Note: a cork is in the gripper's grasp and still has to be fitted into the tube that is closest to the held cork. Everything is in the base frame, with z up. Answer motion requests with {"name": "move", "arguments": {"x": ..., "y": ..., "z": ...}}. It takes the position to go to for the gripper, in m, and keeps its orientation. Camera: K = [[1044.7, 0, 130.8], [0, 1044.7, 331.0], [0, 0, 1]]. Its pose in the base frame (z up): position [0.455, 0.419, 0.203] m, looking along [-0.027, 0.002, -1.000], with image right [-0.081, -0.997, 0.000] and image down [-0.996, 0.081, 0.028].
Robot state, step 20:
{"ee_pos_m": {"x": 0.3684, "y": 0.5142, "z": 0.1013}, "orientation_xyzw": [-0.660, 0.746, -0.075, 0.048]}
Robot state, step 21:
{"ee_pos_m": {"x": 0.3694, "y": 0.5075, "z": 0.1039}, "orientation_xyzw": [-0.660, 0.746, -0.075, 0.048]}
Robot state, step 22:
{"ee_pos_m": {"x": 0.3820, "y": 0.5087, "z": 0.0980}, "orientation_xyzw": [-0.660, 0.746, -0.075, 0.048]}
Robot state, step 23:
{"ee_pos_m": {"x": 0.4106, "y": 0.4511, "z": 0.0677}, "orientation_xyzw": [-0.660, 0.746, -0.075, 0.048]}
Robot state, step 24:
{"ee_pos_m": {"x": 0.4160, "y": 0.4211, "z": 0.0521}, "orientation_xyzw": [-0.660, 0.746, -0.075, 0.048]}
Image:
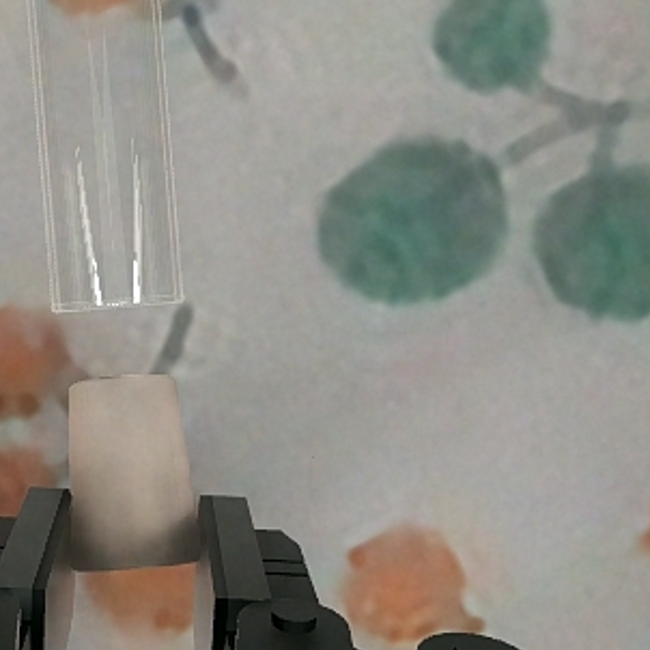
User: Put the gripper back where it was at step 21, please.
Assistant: {"name": "move", "arguments": {"x": 0.3694, "y": 0.5075, "z": 0.1039}}
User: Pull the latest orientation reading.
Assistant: [-0.660, 0.746, -0.075, 0.048]
